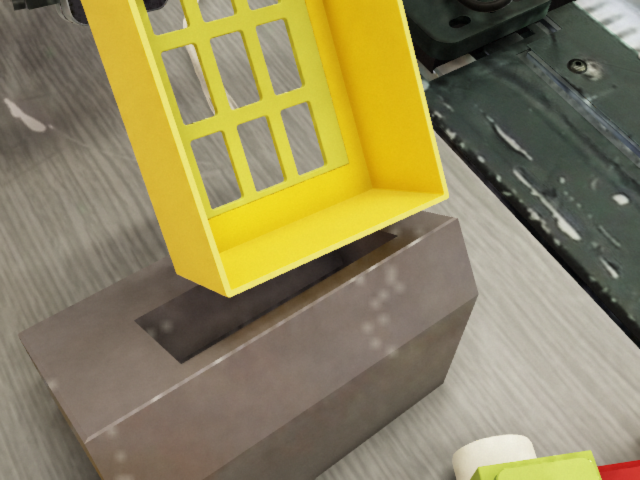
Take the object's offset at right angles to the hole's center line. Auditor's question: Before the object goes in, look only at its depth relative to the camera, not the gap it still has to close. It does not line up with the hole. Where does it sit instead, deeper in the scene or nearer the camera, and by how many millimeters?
Nearer the camera, 14.4 mm

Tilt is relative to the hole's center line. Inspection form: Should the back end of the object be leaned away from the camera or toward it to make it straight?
The back end should be leaned 6° toward the camera.

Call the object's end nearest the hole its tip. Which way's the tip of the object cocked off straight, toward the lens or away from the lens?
Toward

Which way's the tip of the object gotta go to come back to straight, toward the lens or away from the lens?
Away

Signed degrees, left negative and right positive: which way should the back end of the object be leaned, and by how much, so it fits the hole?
-3°

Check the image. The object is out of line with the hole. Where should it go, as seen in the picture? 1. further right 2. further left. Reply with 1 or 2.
2

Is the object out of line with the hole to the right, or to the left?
right

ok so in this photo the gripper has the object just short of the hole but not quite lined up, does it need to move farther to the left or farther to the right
farther to the left
